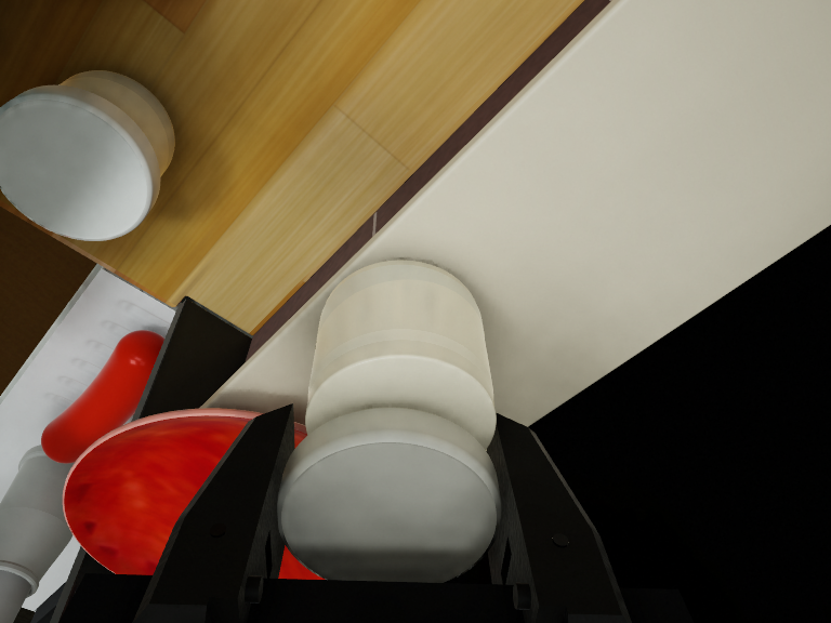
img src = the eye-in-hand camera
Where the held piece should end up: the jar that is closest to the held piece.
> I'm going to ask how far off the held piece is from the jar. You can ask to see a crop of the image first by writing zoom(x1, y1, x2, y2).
zoom(150, 203, 570, 623)
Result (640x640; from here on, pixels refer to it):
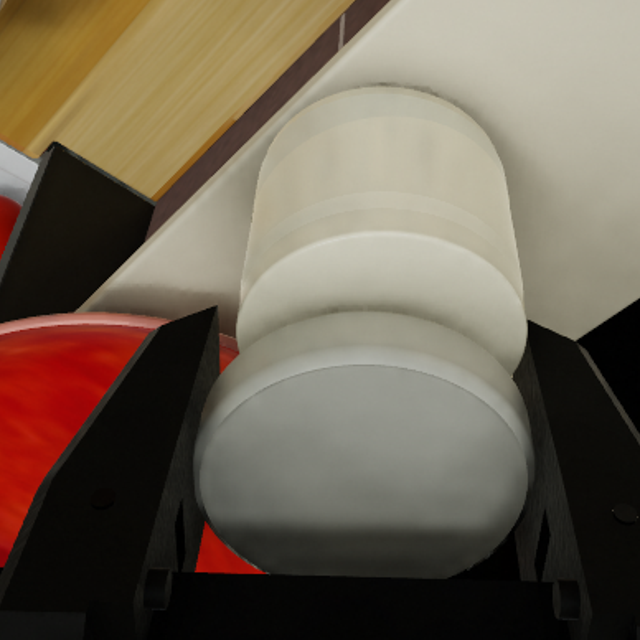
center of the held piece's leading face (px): (365, 438)
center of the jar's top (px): (382, 343)
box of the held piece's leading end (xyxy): [200, 309, 528, 547]
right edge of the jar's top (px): (528, 343)
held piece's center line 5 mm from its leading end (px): (365, 466)
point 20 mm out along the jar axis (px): (382, 471)
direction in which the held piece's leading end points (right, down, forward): [-0.02, -0.49, 0.87]
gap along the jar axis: 6.0 mm
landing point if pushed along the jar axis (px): (366, 403)
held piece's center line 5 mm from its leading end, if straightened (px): (365, 469)
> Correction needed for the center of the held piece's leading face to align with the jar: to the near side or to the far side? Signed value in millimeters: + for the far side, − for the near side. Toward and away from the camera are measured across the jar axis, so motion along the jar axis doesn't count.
-12.7
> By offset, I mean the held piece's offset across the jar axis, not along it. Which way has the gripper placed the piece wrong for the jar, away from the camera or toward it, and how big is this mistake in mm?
Away from the camera, 12.7 mm.
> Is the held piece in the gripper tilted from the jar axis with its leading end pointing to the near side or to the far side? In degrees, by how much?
8° to the far side
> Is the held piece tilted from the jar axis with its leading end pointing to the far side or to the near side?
far side
